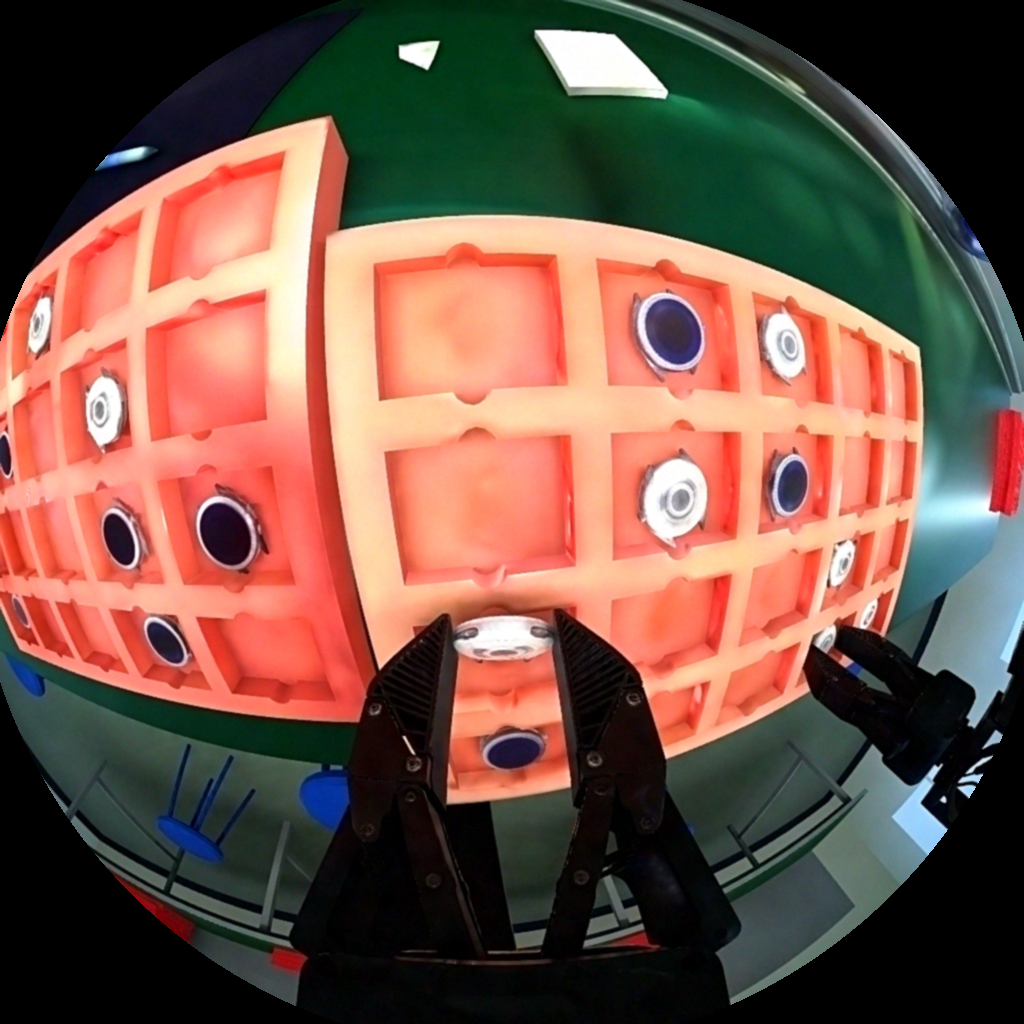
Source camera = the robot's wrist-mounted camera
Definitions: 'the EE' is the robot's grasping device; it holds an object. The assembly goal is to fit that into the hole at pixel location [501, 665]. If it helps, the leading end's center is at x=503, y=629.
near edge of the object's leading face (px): x=491, y=613
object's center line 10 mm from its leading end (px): x=503, y=652
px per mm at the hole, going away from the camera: 1.5
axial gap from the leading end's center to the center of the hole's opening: 18 mm
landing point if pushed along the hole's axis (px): x=497, y=609
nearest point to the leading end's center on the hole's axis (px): x=506, y=688
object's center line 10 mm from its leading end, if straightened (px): x=506, y=643
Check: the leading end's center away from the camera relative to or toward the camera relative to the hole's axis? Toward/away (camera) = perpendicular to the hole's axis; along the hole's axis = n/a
toward
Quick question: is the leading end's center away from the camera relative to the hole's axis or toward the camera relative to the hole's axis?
toward
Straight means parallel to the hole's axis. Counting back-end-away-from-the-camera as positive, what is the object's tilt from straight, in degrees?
38 degrees
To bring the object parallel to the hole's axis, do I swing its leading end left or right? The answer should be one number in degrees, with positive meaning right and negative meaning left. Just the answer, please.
-11
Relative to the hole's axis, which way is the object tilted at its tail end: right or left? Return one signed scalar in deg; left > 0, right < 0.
11
